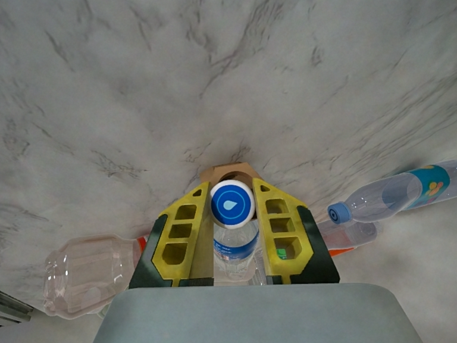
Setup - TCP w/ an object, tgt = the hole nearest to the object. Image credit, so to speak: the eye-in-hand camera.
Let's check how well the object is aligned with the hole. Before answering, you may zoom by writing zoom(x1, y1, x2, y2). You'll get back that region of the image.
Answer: zoom(150, 120, 290, 260)
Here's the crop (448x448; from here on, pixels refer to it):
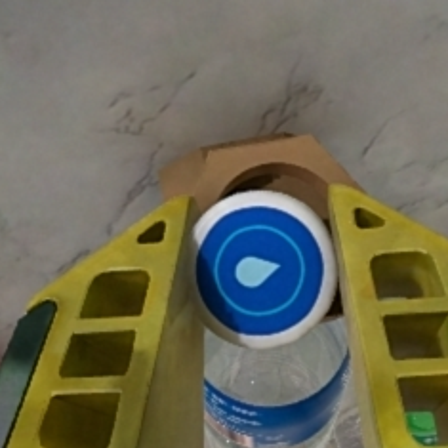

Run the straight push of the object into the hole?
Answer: Not yet. Swing the object's rear end 8.4° to the right and 14.8° toward the top of the picture, pivoting on its leading end. Shift the object 5.1 mm to the right and 10.3 mm toward the top of the picture. Then slide it straight in.

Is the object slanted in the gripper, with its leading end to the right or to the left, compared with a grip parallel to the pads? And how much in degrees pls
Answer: Left, 1.3°
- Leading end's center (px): (263, 263)
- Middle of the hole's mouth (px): (280, 227)
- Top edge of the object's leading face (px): (261, 191)
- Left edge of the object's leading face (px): (191, 261)
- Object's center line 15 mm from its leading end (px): (259, 270)
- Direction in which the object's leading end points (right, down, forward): [0.07, 0.07, 0.99]
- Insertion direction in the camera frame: [-0.08, 0.32, 0.94]

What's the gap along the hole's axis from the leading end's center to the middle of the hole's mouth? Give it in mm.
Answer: Hard to tell when looking along the axis: about 0 to 14 mm. A look from the side would settle it.
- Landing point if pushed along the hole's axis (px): (258, 270)
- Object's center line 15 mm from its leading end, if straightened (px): (270, 249)
